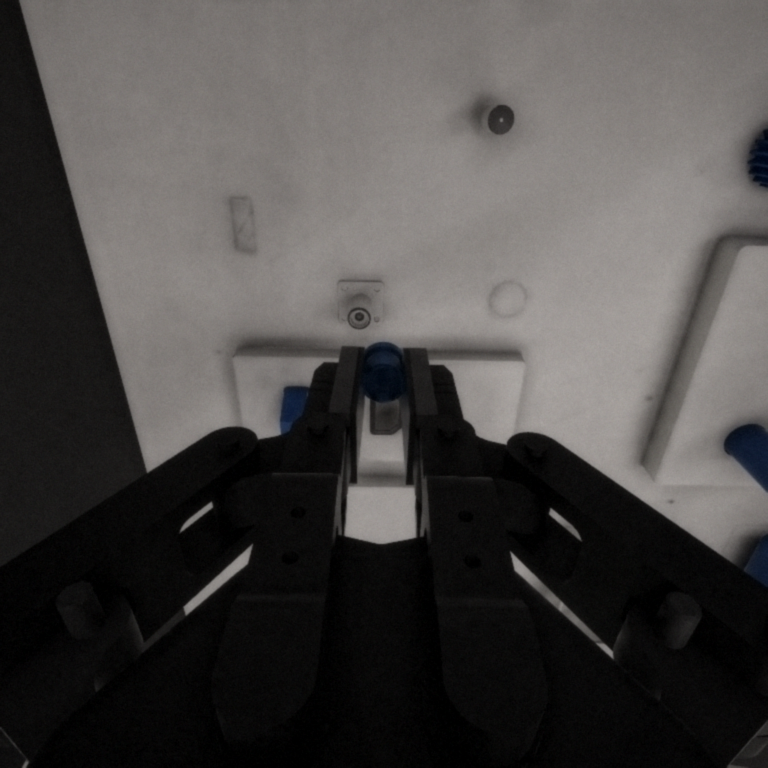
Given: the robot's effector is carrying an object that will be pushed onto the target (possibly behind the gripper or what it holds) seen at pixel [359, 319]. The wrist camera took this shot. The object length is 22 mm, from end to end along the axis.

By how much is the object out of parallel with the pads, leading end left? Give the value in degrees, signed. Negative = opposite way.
0
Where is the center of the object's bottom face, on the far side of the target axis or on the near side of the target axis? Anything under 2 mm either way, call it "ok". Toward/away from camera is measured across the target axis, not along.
Far side
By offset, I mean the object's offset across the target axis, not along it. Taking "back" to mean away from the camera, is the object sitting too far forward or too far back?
too far back
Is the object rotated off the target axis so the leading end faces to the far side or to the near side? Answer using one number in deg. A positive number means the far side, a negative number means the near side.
0
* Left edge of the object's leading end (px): [360, 360]
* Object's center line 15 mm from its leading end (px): [382, 384]
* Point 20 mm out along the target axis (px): [356, 342]
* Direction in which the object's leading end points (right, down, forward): [0.00, -0.49, 0.87]
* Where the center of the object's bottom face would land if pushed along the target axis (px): [383, 330]
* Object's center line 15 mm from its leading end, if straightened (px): [383, 384]
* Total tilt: 0 deg
